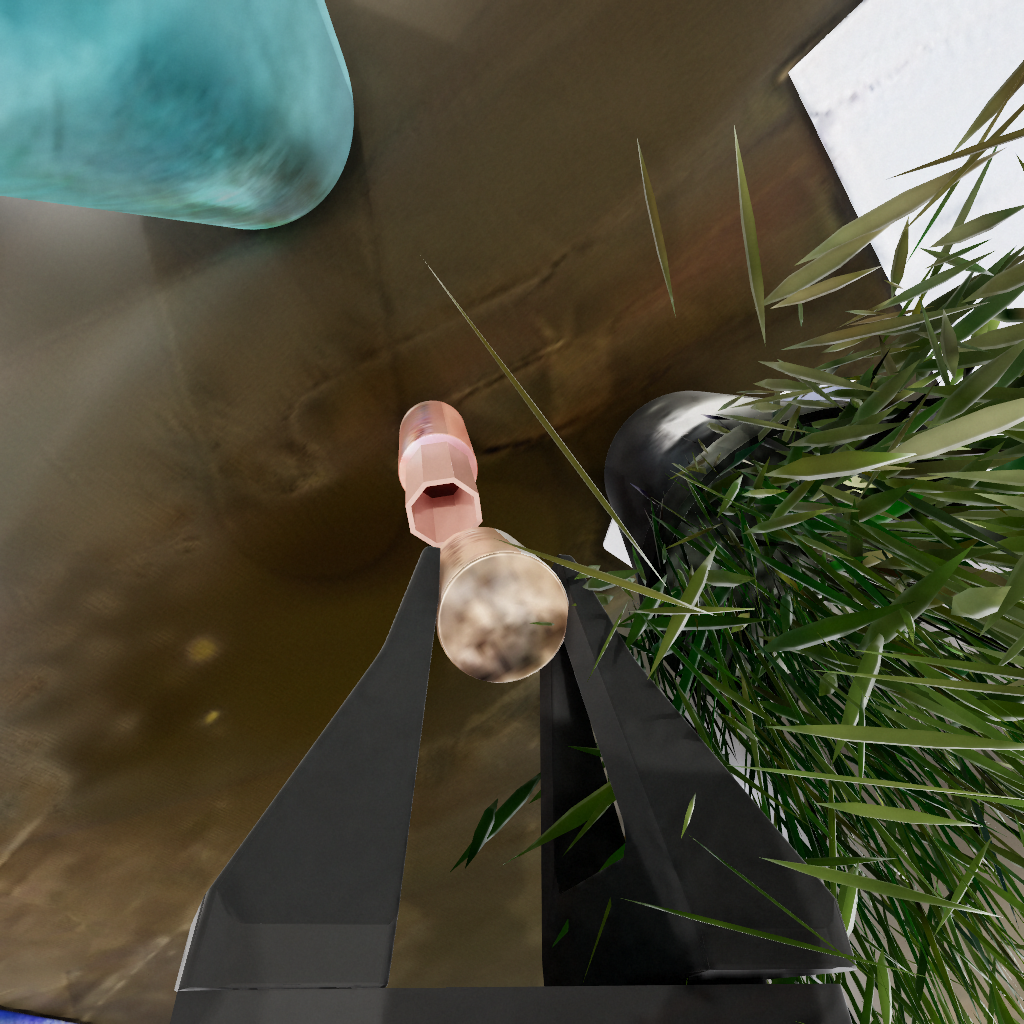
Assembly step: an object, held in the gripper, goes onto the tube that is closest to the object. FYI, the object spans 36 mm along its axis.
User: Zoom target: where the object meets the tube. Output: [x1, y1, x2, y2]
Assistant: [240, 380, 630, 770]
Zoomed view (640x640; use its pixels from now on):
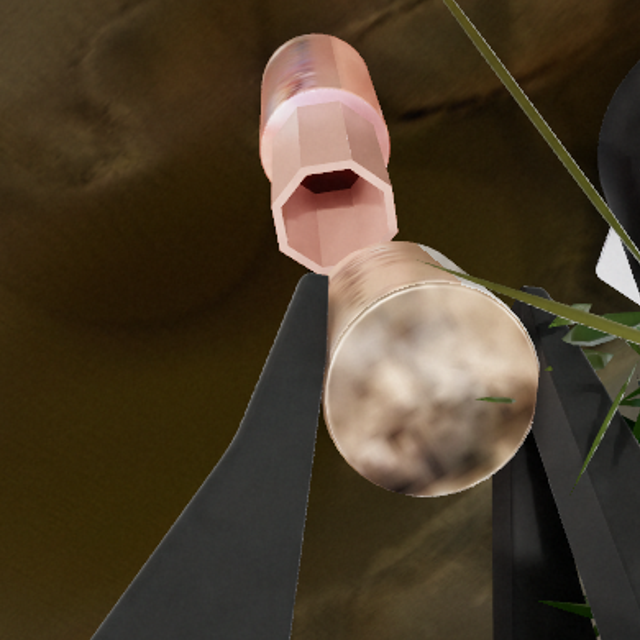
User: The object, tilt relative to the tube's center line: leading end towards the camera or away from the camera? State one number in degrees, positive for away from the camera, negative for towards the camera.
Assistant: 17
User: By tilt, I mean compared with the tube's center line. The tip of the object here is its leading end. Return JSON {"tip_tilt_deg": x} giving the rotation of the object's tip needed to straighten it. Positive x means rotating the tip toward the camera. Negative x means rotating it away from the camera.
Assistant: {"tip_tilt_deg": 17}
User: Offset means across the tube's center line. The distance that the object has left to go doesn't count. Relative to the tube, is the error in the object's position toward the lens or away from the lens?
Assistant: Away from the lens
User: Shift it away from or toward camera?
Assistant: Toward
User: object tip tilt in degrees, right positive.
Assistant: -4
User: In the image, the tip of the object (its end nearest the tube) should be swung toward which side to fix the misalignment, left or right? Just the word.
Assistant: right
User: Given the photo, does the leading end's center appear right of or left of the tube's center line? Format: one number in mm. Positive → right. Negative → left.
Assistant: 6
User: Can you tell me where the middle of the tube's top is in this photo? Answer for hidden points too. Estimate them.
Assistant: (335, 218)
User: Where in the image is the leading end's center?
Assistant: (393, 324)
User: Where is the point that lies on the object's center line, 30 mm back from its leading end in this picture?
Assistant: (426, 377)
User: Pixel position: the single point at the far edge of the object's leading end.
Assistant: (410, 405)
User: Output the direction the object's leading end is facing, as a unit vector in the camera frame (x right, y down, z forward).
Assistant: [-0.19, -0.11, 0.98]
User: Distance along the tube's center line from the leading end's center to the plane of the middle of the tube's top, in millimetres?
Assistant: 16 mm
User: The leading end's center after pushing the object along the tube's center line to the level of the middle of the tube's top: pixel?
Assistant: (382, 275)
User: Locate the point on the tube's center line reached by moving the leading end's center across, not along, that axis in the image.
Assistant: (342, 263)
